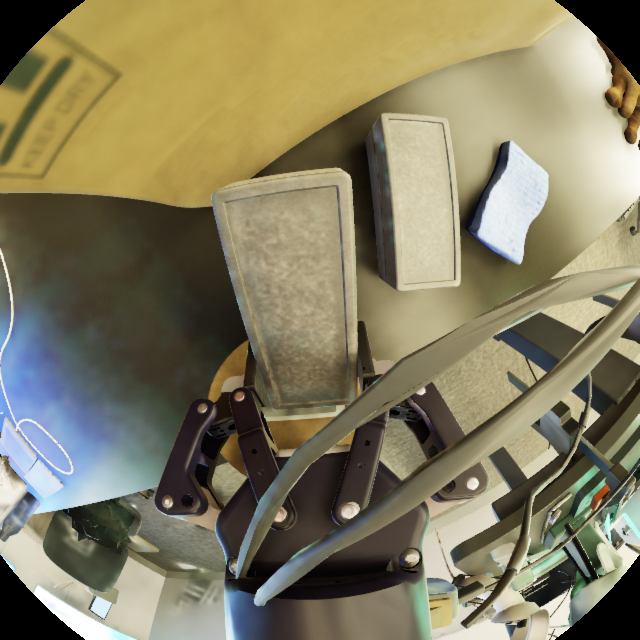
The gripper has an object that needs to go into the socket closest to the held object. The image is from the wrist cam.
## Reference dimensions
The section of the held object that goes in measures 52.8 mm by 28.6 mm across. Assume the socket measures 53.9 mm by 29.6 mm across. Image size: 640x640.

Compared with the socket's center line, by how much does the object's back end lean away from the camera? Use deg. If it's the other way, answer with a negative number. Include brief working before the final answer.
Leading end at x=314, y=391
50 mm back along its center line: x=304, y=330
If it were straight, that would be at x=306, y=347
The difference has a component of 18.7 px further from the camera
At about 1.56 px/mm, that's 18.7 / 1.56 = 12.0 mm
Its back end leans asin(12.0 / 50) = 14° that way, so its leading end points nearer to the camera
Final answer: 14
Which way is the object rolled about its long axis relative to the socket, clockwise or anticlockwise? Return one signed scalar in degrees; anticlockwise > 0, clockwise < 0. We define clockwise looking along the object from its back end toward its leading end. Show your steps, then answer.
Across its leading end, its midline runs from x=275, y=394 to x=354, y=387
Matched to the socket, that would run from x=275, y=394 to x=353, y=386
So it's rolled about 1° clockwise
Final answer: -1
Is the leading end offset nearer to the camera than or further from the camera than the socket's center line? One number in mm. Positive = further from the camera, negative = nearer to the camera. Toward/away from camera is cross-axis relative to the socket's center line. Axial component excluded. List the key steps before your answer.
Leading end at x=314, y=391, socket at x=293, y=394
Gap along the axis ≈ 5.2 mm
Pushed straight in, it lands at x=315, y=394
Its miss has a component of 5.0 px nearer to the camera
Scale that way ≈ 1.34 px/mm
Offset = 5.0 / 1.34 = 3.7 mm
Final answer: -3.7
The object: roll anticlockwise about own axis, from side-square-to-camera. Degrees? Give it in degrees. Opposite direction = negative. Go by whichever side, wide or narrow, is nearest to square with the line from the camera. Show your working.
Across its leading end, its midline runs from x=275, y=394 to x=354, y=387
Square to the camera, that would run from x=275, y=397 to x=353, y=384
So it's rolled about 6° clockwise
Final answer: -6
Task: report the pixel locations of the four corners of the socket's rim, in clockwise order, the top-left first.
x=255, y=378, x=332, y=372, x=336, y=411, x=253, y=417
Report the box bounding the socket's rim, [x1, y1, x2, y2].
[253, 372, 336, 417]
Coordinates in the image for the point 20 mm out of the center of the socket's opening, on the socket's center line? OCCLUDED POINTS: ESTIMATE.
x=289, y=380
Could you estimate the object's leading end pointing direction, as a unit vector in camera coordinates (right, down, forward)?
[0.10, 0.81, 0.57]
